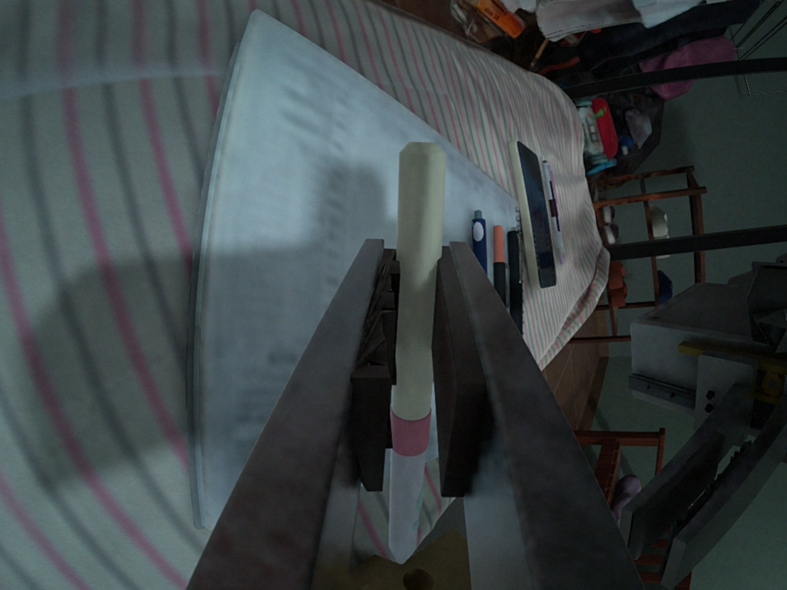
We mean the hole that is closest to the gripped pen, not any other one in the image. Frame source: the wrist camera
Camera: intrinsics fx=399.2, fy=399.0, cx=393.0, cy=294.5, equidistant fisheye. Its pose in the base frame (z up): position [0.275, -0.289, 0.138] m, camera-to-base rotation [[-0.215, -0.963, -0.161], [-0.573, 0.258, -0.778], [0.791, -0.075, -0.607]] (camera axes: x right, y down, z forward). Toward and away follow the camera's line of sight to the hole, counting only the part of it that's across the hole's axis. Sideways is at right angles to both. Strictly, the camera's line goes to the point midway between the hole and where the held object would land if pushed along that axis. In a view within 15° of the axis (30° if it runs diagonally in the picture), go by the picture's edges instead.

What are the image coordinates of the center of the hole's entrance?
[418, 581]
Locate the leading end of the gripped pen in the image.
[401, 560]
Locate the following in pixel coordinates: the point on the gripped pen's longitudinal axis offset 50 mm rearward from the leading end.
[407, 474]
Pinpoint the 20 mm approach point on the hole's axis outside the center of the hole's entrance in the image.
[432, 559]
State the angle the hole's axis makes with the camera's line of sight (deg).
27°
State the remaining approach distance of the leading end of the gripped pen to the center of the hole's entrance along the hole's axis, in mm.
8 mm
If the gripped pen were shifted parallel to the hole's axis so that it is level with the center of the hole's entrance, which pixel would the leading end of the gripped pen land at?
[397, 568]
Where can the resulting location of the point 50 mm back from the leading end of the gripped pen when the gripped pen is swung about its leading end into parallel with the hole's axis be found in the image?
[436, 480]
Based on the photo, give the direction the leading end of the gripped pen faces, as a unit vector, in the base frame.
[-0.94, -0.06, -0.33]
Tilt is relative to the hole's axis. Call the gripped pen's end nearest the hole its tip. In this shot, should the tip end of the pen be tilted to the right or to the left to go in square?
It should be tilted to the left.
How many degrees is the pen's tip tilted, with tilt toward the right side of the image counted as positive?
9°
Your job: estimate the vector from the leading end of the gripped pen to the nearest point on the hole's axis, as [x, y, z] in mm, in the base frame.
[-4.3, -0.4, 8.3]
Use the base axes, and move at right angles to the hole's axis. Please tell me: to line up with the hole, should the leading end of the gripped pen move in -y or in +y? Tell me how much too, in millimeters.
0 mm
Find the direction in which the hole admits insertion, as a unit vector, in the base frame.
[-0.89, 0.00, -0.46]
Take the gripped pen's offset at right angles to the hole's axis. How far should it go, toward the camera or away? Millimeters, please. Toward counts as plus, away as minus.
+1 mm
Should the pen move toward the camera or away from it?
toward
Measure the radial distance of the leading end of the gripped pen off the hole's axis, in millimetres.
9 mm
